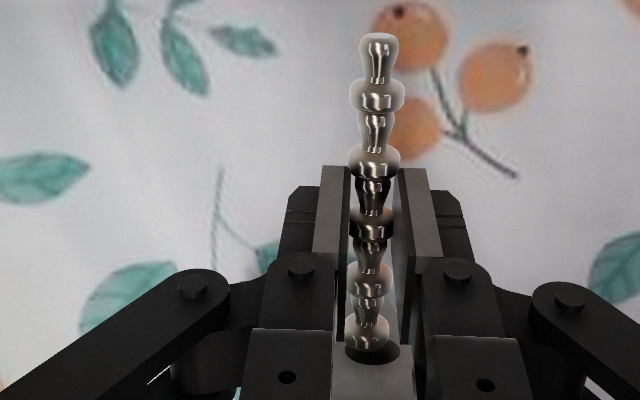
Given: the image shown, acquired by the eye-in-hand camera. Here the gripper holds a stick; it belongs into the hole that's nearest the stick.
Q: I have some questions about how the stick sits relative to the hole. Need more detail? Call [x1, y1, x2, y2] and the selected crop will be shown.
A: [210, 140, 470, 400]
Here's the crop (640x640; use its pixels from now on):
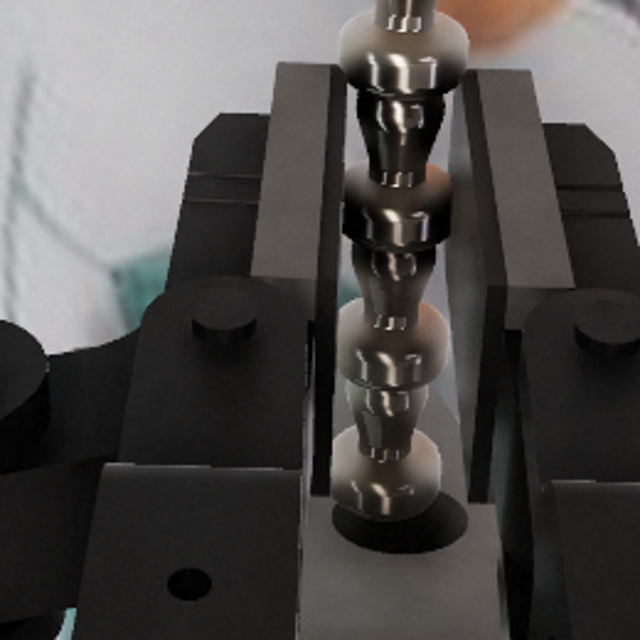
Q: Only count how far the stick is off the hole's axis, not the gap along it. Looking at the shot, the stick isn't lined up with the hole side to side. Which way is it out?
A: Left
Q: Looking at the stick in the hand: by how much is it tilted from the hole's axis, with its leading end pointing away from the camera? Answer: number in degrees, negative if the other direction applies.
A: +7
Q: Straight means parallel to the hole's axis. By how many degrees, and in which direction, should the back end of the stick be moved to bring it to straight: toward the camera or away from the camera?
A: 7°, away from the camera
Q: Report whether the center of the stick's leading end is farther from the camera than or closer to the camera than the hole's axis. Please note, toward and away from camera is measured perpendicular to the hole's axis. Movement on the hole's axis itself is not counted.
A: closer
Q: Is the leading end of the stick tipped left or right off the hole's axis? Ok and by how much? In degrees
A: left, 1 degree
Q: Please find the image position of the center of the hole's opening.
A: (399, 517)
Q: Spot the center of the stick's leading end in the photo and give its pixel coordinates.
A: (382, 492)
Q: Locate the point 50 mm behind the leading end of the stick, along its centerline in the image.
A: (402, 52)
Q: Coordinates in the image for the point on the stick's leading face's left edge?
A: (325, 489)
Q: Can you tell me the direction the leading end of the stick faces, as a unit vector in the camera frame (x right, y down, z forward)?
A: [-0.01, 0.90, 0.44]
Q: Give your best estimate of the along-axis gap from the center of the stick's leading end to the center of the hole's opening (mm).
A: 3.9 mm
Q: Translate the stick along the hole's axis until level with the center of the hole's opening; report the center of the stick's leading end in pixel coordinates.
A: (381, 524)
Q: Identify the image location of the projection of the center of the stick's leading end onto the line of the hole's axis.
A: (400, 485)
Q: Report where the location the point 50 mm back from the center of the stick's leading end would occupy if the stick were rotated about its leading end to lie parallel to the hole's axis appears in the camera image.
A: (390, 31)
